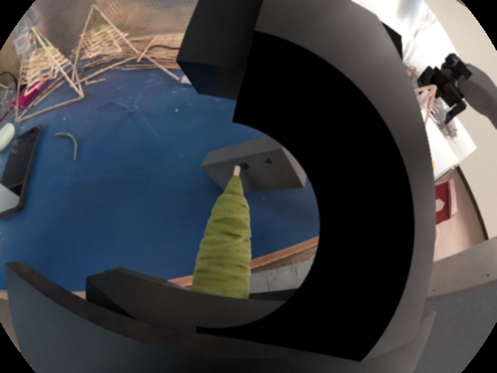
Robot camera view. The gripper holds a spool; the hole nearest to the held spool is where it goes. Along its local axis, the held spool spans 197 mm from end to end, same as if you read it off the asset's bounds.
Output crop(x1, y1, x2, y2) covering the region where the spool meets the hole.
crop(190, 120, 290, 220)
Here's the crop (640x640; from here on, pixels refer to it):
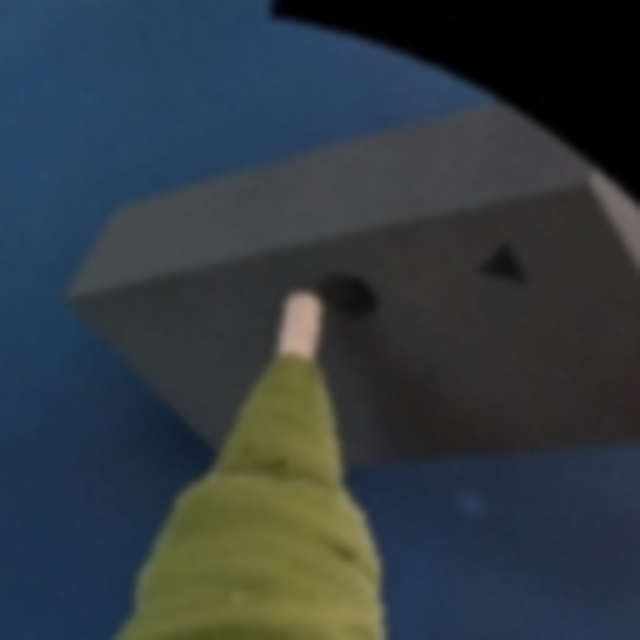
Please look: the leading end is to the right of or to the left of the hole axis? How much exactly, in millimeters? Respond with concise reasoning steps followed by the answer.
Leading end at (304, 301), hole at (348, 294)
Gap along the axis ≈ 5.3 mm
Pushed straight in, it lands at (318, 271)
Its miss has a component of 36.7 px to the left
Scale that way ≈ 7.74 px/mm
Offset = 36.7 / 7.74 = 4.7 mm
=> 4.7 mm left
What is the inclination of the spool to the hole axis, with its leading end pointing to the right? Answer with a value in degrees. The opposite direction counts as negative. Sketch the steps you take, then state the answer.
Leading end at (304, 301)
30 mm back along its center line: (272, 511)
If it were straight, that would be at (216, 496)
The difference has a component of 57.1 px to the right
At about 8.8 px/mm, that's 57.1 / 8.8 = 6.5 mm
Its rear end leans asin(6.5 / 30) = 13° that way, so its leading end points to the left
=> -13
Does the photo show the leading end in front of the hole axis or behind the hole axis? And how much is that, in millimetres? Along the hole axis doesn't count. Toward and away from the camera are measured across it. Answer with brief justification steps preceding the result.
Leading end at (304, 301), hole at (348, 294)
Gap along the axis ≈ 5.3 mm
Pushed straight in, it lands at (318, 271)
Its miss has a component of 10.0 px toward the viewer
Scale that way ≈ 4.61 px/mm
Offset = 10.0 / 4.61 = 2.2 mm
=> 2.2 mm in front
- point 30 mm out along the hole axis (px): (267, 483)
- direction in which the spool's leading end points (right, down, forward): [0.09, -0.85, 0.51]
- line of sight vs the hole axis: 53°
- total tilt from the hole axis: 13°
